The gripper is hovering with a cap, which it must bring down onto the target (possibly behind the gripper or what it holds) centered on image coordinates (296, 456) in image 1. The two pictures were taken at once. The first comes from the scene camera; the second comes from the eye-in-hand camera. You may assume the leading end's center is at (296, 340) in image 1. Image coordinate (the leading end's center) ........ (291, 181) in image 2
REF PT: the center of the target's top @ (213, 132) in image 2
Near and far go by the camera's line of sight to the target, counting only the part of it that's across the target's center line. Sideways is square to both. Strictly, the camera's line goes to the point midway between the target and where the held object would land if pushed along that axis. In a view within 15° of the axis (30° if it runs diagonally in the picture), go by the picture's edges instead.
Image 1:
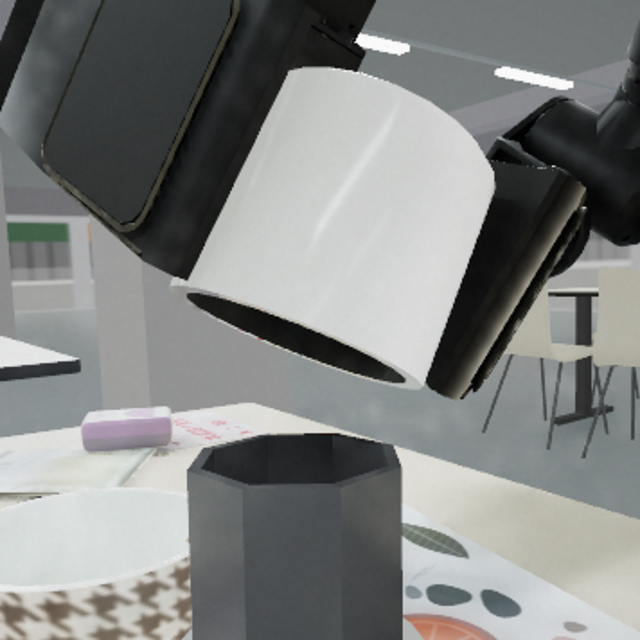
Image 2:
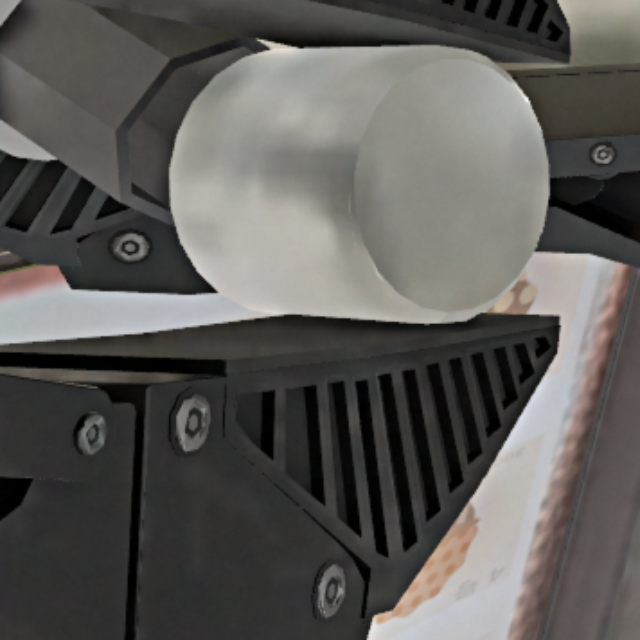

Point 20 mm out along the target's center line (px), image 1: (293, 282)
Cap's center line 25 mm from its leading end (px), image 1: (373, 146)
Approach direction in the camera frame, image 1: [0.01, 0.99, 0.10]
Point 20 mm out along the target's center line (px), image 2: (330, 209)
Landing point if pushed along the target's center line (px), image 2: (213, 130)
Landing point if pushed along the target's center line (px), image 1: (298, 456)
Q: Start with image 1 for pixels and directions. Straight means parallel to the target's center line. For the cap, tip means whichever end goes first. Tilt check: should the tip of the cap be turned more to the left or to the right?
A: right
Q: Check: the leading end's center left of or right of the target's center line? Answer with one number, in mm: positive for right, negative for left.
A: 0
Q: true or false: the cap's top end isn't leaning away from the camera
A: false
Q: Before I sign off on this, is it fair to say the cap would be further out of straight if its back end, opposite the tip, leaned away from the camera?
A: Yes
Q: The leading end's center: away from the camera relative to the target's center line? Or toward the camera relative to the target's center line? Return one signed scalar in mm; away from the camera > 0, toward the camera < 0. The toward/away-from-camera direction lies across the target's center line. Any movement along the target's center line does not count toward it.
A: 0
